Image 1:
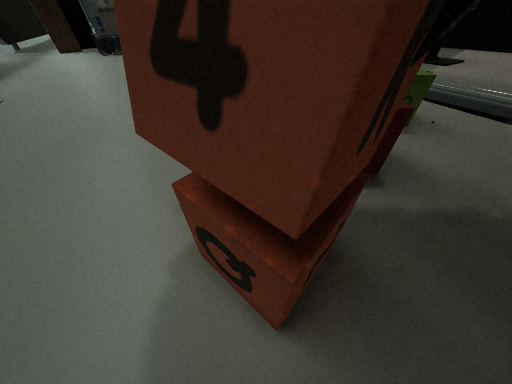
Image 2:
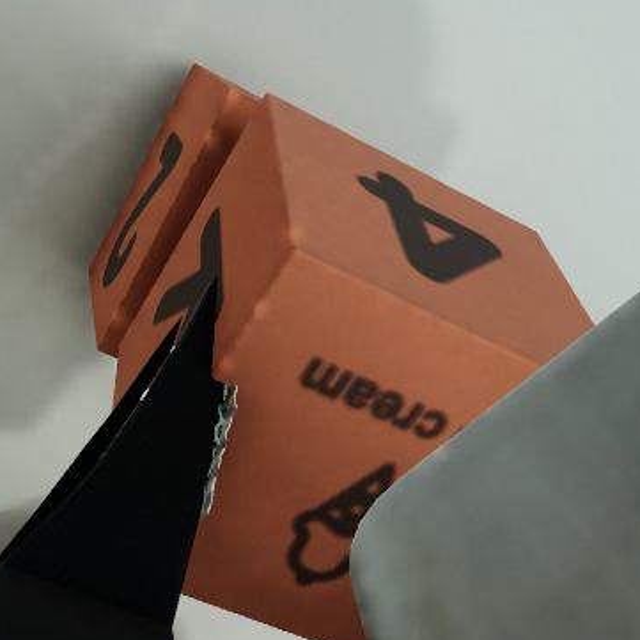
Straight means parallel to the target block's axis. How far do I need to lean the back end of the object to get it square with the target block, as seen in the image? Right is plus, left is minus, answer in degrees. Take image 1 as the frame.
-9°
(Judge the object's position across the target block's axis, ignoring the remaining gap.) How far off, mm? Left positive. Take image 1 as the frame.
3 mm
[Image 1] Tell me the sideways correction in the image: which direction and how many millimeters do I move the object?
Right, 3 mm
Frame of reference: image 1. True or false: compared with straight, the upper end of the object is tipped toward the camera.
False
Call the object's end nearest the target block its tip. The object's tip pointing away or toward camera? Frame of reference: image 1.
toward
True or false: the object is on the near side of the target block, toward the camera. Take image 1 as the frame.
True
